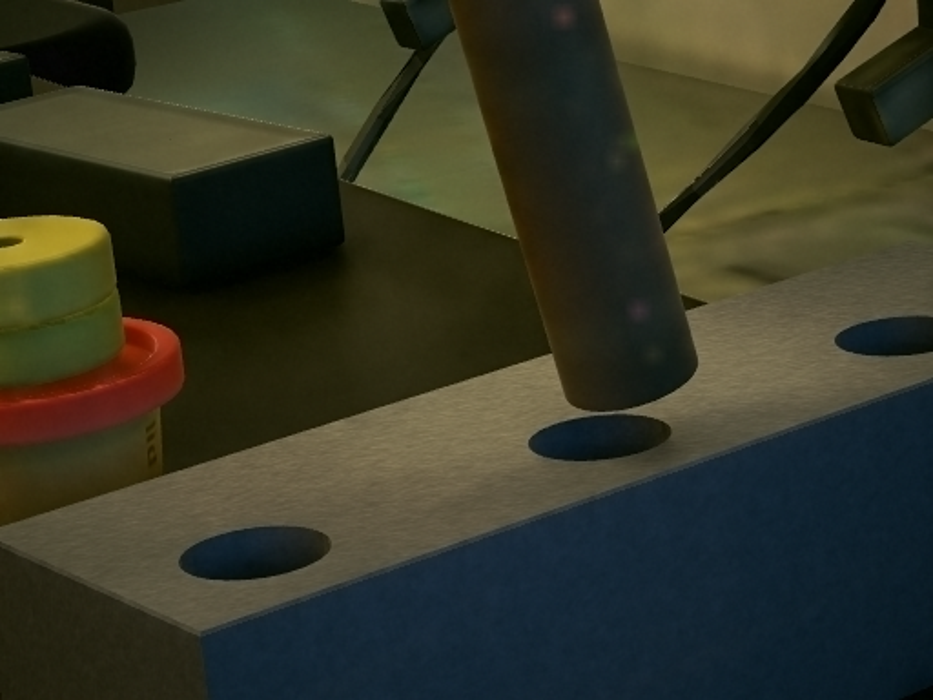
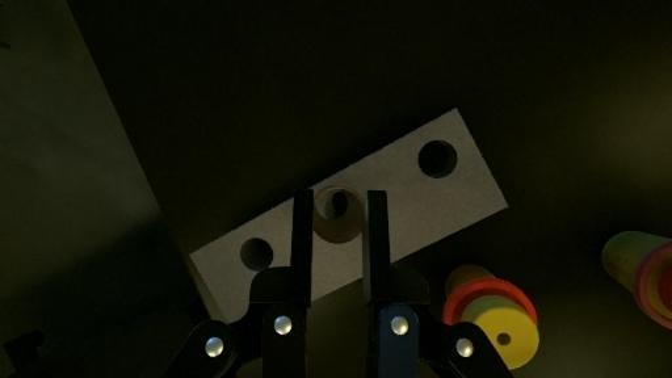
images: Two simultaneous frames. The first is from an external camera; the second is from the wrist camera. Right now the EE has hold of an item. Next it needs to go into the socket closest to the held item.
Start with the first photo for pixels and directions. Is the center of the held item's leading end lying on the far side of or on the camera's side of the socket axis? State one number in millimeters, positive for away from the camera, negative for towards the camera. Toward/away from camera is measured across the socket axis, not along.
-4.8

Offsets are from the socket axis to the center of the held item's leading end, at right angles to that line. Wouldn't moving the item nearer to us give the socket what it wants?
No

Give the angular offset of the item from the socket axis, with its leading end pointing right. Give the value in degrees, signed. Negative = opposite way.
10

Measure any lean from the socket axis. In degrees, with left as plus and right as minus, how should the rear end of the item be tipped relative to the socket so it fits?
-10°

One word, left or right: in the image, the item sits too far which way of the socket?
right

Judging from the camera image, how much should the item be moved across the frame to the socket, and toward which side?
6.0 mm toward the left

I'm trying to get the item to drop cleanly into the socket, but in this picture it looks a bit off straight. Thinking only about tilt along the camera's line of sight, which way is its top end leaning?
Toward the camera

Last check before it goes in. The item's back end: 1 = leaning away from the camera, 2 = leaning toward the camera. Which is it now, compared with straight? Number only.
2
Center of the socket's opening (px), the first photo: (599, 437)
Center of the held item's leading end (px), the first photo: (631, 378)
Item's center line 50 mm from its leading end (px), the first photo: (550, 92)
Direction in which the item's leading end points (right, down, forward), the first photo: [0.27, 0.88, 0.40]
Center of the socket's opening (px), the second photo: (342, 209)
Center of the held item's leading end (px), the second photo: (331, 203)
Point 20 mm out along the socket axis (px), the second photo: (338, 215)
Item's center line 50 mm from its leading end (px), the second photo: (334, 208)
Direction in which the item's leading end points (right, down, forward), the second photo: [-0.04, -0.01, 1.00]
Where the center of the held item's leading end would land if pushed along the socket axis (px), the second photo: (334, 200)
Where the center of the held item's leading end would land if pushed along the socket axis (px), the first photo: (637, 442)

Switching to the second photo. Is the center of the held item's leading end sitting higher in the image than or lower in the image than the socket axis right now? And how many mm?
Higher, 5.5 mm

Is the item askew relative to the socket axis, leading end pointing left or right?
Left

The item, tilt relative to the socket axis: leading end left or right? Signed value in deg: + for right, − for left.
-10

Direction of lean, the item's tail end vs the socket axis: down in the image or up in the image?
Up

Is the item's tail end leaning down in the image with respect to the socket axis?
No

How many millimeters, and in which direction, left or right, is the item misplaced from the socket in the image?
5.3 mm, left

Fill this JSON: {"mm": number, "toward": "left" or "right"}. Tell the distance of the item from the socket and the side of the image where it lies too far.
{"mm": 5.3, "toward": "left"}
